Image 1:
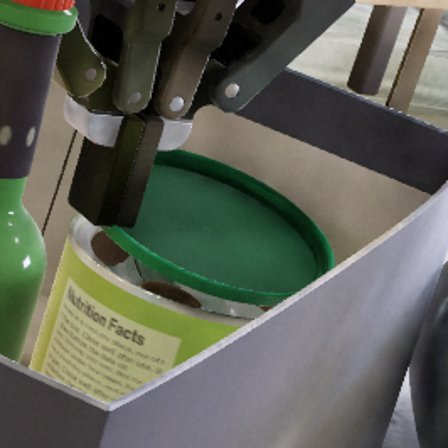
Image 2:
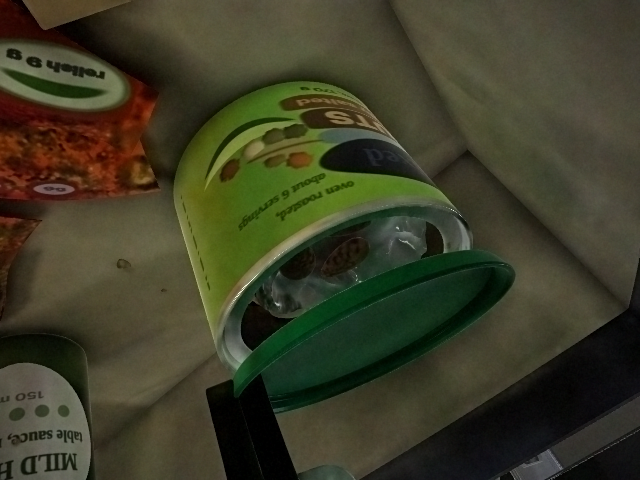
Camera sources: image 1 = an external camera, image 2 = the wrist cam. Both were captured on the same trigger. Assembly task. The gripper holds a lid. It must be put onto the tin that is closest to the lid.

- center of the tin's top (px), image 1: (196, 259)
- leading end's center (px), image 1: (204, 231)
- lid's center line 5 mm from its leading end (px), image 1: (209, 218)
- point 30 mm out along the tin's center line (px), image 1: (222, 177)
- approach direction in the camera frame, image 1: [-0.25, 0.92, 0.31]
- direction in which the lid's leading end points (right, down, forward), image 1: [-0.32, 0.84, 0.43]
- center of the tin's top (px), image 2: (353, 308)
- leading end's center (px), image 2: (369, 332)
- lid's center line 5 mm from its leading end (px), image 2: (377, 347)
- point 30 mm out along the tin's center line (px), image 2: (402, 395)
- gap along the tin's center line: 10.0 mm
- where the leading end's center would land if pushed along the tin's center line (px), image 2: (355, 305)
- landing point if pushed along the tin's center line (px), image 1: (195, 258)
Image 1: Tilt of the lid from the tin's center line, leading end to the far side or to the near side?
far side
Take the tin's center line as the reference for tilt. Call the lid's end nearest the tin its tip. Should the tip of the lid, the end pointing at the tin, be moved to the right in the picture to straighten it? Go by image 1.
Yes
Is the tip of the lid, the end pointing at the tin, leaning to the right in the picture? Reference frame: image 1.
No
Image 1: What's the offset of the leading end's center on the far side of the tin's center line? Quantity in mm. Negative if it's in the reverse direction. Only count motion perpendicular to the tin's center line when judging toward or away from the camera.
1.1
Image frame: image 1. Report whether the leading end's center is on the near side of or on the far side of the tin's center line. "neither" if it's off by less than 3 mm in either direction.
neither
